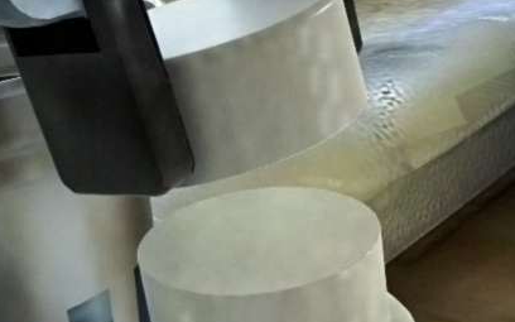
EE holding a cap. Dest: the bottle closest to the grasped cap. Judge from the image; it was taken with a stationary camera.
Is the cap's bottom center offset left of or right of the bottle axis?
Left
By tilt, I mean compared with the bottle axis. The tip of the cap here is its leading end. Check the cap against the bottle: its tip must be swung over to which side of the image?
Left
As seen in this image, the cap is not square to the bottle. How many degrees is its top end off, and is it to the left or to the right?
8.8 degrees, to the left
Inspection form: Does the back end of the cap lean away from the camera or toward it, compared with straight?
The back end leans 2.0° away from the camera.
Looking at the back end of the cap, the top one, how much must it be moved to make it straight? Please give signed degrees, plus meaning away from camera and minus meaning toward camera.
-2.0°
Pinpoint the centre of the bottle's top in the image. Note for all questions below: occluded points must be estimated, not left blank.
[258, 234]
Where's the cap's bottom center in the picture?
[228, 130]
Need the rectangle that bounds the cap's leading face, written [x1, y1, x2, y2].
[91, 79, 367, 192]
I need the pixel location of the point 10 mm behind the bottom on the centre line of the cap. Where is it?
[210, 72]
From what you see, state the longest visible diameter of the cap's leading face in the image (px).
287
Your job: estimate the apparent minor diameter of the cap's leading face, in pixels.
83
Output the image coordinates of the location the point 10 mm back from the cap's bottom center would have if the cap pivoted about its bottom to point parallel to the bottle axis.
[220, 71]
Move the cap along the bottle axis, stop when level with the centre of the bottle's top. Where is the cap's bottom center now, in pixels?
[243, 234]
